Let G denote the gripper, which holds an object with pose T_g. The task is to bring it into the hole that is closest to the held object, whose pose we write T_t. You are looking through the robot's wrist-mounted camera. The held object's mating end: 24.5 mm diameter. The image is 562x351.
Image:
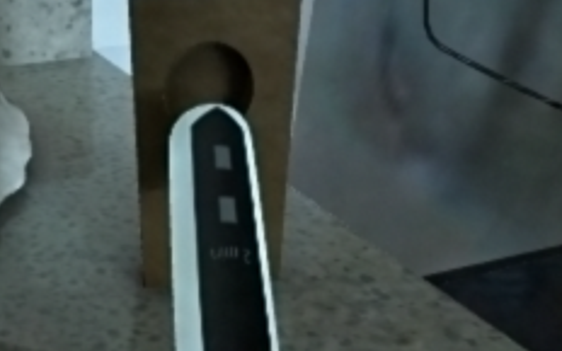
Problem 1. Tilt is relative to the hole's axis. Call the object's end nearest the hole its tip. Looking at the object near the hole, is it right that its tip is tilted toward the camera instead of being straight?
Yes

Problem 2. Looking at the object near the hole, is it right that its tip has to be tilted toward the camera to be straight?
No

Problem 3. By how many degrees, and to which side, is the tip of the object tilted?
6° to the right

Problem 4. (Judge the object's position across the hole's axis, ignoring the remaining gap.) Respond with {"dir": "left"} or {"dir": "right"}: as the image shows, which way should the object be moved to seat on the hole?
{"dir": "right"}

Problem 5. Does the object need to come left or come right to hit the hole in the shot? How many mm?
Right, 3 mm

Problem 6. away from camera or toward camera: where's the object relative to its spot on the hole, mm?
away from camera, 5 mm

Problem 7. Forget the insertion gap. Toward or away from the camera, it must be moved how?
Toward the camera
